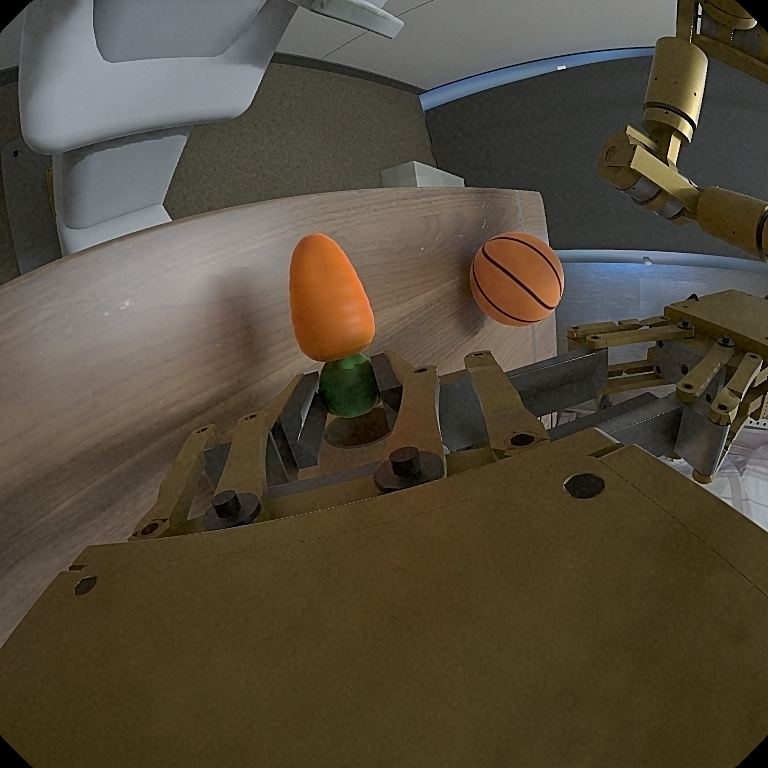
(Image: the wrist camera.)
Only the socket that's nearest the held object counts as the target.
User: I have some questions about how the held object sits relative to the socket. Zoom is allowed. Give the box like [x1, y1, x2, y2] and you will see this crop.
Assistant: [110, 130, 520, 540]
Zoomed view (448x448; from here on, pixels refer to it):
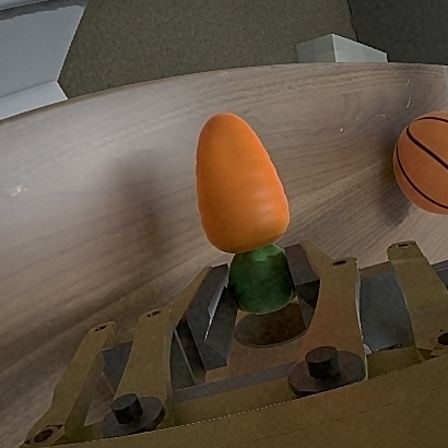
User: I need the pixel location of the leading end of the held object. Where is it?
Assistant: [271, 310]
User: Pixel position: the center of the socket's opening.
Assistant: [275, 322]
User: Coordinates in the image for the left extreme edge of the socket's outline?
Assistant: [237, 332]
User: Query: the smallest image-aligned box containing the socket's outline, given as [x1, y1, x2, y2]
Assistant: [237, 302, 313, 345]
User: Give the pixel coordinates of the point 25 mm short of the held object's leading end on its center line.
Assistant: [257, 259]
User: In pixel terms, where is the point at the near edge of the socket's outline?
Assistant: [281, 342]
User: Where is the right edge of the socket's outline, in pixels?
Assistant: [312, 311]
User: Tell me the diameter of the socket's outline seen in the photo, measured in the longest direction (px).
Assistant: 78
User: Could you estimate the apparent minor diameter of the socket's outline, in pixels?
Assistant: 38
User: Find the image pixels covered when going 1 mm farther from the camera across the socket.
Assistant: 1.0
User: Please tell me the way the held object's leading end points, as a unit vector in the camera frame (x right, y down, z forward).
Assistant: [0.24, 0.95, 0.18]
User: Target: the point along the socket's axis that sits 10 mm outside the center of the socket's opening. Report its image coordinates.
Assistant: [270, 305]
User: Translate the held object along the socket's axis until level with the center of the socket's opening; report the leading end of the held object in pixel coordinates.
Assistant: [276, 329]
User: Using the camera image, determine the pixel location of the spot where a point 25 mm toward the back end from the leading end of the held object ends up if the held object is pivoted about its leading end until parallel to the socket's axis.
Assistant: [257, 262]
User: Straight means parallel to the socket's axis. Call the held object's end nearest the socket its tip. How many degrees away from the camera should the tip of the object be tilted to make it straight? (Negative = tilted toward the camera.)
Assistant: 13°
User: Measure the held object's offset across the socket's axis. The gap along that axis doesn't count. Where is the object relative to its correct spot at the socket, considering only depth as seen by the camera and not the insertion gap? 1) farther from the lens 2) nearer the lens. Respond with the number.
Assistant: 2
